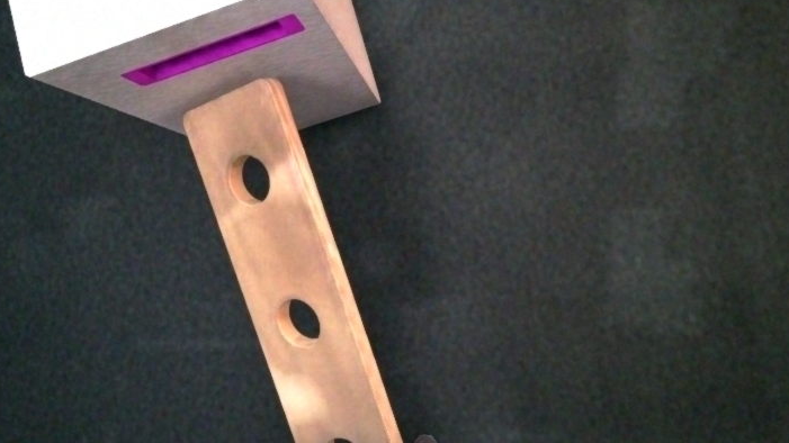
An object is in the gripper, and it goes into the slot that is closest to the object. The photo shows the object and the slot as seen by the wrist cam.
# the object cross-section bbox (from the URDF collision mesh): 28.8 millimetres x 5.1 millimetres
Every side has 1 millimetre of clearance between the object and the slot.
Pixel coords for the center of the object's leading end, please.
(227, 95)

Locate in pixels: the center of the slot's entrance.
(214, 52)

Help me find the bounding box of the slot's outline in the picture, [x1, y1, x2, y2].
[137, 21, 289, 80]

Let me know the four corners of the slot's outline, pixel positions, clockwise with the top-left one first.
(137, 70), (277, 21), (289, 34), (156, 80)

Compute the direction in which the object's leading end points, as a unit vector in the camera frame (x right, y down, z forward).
[-0.32, -0.95, -0.06]

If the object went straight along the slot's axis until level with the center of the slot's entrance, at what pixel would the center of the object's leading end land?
(225, 86)

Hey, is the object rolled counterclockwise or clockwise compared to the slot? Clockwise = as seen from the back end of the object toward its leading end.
Counterclockwise

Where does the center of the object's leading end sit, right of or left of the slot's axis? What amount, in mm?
Right, 0.4 mm

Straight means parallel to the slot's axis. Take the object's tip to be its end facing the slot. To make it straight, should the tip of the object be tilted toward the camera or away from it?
The tip should be tilted 9° away from the camera.

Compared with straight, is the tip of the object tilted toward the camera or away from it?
The tip is tilted 9° toward the camera.

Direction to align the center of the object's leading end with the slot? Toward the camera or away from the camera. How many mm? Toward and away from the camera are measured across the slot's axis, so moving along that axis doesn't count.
Toward, 20.1 mm

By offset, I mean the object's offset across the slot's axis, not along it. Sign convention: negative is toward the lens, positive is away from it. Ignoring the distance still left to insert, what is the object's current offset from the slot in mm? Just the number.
20.1
